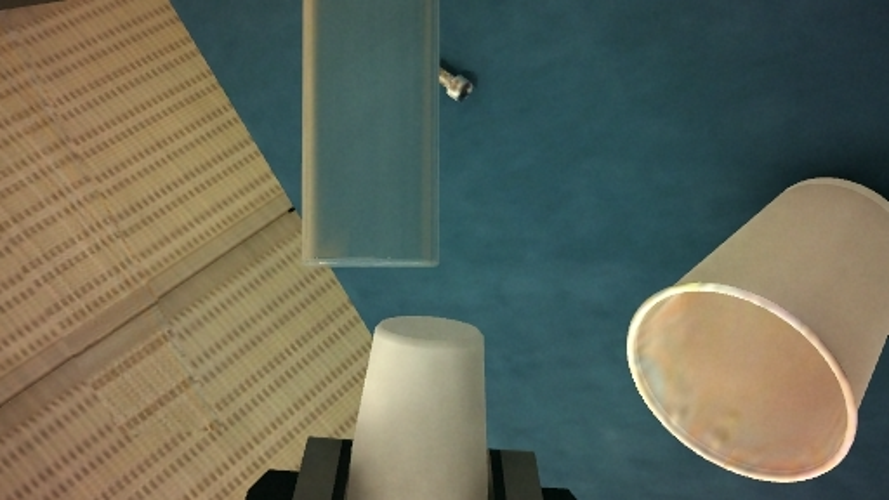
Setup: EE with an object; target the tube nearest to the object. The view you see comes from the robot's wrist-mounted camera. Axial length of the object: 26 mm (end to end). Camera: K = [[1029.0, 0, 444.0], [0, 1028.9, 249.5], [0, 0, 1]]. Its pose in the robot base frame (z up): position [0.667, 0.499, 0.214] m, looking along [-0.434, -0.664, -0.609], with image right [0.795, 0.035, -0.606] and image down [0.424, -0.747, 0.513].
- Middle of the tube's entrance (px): (370, 266)
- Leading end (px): (429, 327)
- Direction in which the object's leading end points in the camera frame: [0.08, -0.98, -0.16]
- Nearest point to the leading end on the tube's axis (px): (370, 322)
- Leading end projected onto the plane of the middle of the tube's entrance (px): (430, 266)
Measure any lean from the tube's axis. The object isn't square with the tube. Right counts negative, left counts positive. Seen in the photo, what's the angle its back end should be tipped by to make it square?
-4°
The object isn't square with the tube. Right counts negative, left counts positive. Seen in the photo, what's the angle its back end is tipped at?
4°
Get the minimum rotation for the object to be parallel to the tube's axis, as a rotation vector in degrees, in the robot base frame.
[-6, 3, 9]
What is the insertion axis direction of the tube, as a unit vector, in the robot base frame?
[-0.43, 0.73, -0.53]
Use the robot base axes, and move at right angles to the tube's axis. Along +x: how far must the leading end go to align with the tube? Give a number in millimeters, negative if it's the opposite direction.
-13.4
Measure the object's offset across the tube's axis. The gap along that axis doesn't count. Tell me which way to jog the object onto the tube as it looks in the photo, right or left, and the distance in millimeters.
Left, 8.7 millimeters
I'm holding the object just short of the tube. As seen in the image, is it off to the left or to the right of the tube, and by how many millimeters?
To the right, 8.7 mm
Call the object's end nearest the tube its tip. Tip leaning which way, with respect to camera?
Toward the camera.
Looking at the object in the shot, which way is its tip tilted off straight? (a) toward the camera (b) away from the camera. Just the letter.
a
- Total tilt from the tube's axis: 11°
